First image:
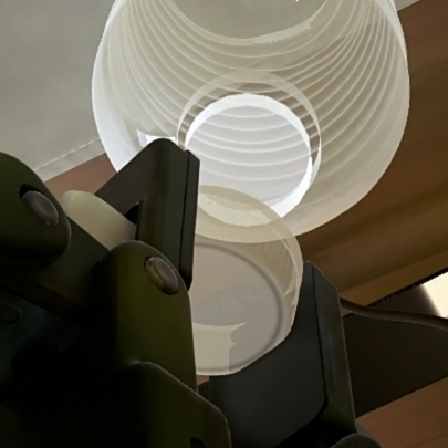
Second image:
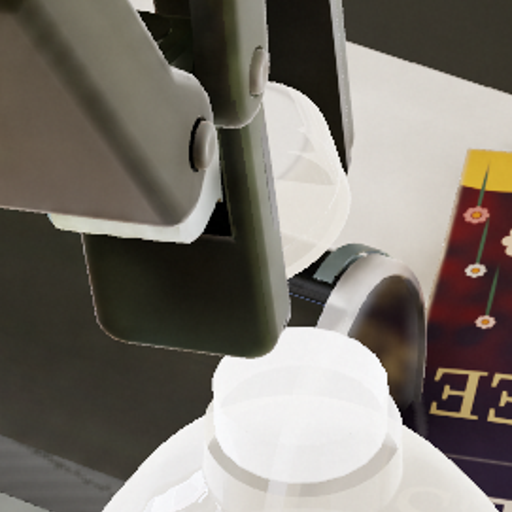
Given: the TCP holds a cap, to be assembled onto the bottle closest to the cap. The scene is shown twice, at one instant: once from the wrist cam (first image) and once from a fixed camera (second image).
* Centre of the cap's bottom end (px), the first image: (210, 260)
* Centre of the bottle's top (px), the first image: (246, 166)
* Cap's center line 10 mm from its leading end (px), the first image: (201, 302)
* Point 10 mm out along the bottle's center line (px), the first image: (246, 189)
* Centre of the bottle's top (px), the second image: (300, 384)
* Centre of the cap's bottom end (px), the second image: (236, 219)
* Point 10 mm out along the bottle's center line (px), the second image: (299, 324)
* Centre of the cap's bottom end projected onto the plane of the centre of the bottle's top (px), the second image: (241, 374)
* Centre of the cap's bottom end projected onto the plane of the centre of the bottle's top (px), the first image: (215, 196)
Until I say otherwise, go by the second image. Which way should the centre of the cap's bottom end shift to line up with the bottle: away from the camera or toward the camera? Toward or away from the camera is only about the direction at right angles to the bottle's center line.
Toward
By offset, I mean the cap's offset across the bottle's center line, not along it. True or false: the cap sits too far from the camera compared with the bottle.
True
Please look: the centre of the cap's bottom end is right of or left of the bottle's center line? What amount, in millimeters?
7.3 mm left
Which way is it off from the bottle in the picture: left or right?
Left
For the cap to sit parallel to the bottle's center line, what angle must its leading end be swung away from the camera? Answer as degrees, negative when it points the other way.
-1
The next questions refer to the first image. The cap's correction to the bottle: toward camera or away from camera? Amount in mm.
Toward camera, 5.8 mm.
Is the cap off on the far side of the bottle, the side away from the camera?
Yes
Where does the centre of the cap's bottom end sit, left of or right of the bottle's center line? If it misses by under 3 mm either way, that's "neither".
Left
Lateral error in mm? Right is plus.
-4.9 mm
